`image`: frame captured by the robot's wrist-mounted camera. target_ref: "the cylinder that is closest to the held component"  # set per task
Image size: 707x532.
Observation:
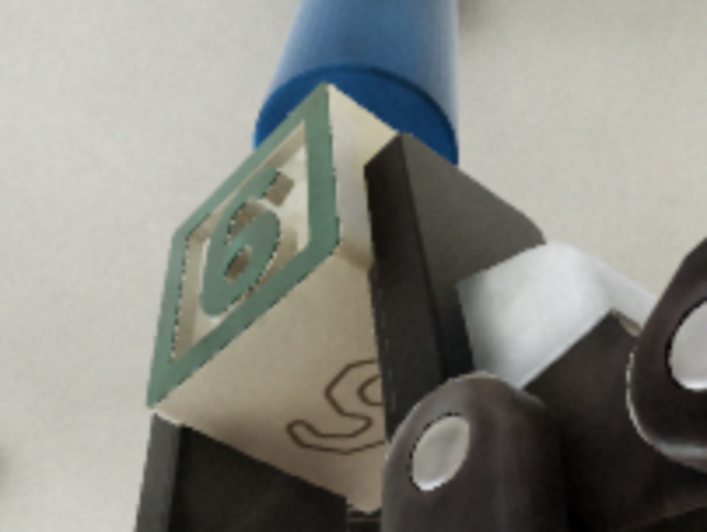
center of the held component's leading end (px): (339, 223)
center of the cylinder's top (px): (353, 160)
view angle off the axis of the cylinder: 34 degrees
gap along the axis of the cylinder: 14.3 mm
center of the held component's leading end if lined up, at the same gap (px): (343, 223)
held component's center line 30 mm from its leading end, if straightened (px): (309, 402)

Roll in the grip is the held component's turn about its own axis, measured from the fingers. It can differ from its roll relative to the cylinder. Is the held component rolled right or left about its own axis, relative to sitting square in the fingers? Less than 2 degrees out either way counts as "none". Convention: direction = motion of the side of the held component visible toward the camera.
none

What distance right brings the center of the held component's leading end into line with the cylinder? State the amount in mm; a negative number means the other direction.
0.6

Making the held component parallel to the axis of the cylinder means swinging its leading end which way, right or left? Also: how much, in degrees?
right, 9 degrees
